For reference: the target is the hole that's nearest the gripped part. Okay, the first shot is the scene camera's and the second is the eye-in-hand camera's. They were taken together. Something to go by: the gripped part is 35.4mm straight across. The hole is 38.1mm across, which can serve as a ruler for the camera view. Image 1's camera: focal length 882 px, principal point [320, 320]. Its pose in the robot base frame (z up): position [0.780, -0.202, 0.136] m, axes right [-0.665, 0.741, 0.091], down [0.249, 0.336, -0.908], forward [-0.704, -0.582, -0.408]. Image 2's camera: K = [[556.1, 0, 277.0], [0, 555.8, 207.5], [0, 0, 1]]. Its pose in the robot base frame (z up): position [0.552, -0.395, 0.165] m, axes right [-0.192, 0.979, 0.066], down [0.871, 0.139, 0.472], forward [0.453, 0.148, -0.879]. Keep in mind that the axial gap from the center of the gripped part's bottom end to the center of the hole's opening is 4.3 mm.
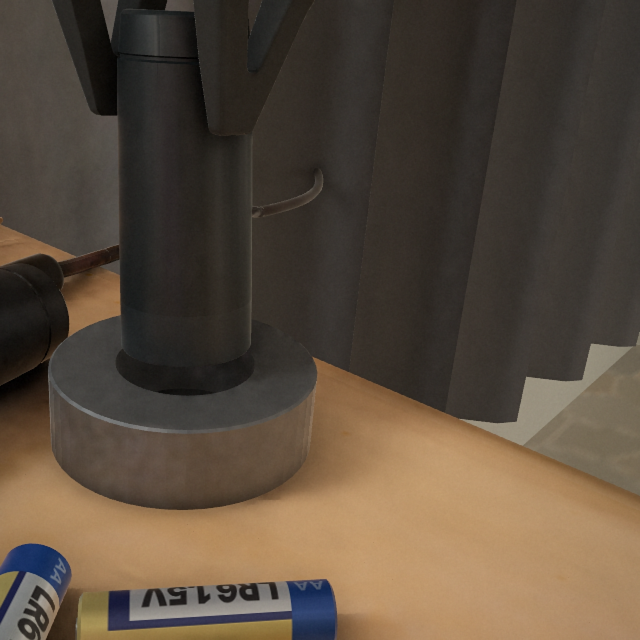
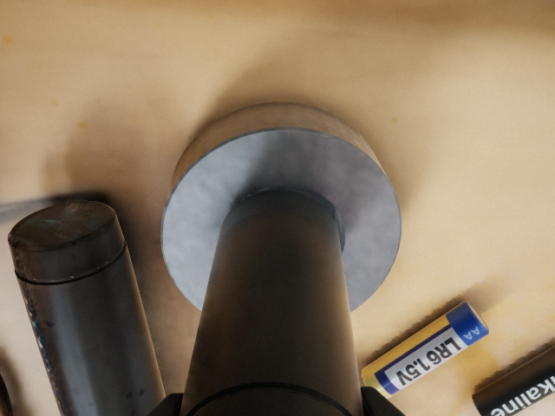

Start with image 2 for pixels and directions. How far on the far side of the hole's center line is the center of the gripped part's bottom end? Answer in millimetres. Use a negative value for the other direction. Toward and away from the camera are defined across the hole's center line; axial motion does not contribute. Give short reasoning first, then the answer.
Image 2: leading end at [278, 244], hole at [282, 242]
Image 1: leading end at [186, 343], hole at [186, 361]
Let g be the gap along the axis, d the offset away from image 2's camera, and s the offset to the right in image 2
s ≈ -1.2 mm
In image 2 it looks 0.5 mm out along the axis: 0.53 g + 0.85 d + 0.01 s = 0.5
In image 1 it looks 4.9 mm out along the axis: 0.89 g - 0.39 d - 0.24 s = 4.9
Solving: g = 4.3 mm, d = -2.1 mm
Answer: -2.1

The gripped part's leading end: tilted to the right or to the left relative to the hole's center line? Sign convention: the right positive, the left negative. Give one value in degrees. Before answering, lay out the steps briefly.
Leading end at [278, 244]
50 mm back along its center line: [274, 358]
If it were straight, that would be at [294, 367]
The difference has a component of 19.0 px to the left
At about 4.69 px/mm, that's 19.0 / 4.69 = 4.1 mm
Its tail end leans asin(4.1 / 50) = 5° that way, so its leading end points to the right
Answer: 5

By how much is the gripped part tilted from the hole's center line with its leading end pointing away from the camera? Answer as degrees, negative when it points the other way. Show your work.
If it were straight, the gripped part would be seen about 32° from end-on
It's seen about 29° from end-on
Its tail end leans 32 - 29 = 3° nearer to the camera, so its leading end points further from the camera
Answer: 3

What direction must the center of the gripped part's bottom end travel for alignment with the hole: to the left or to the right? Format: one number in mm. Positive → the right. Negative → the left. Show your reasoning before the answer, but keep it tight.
Leading end at [278, 244], hole at [282, 242]
Gap along the axis ≈ 4.3 mm
Pushed straight in, it lands at [277, 236]
Its miss has a component of 4.1 px to the left
Scale that way ≈ 3.32 px/mm
Offset = 4.1 / 3.32 = 1.2 mm
Answer: 1.2
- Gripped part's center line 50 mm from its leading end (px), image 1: [185, 162]
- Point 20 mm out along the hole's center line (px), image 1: [188, 294]
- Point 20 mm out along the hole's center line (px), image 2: [288, 280]
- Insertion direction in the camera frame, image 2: [-0.07, -0.47, 0.88]
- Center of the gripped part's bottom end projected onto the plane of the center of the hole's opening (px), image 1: [186, 357]

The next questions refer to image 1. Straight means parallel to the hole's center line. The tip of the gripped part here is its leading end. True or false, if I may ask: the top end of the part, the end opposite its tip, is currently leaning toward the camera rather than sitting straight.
False
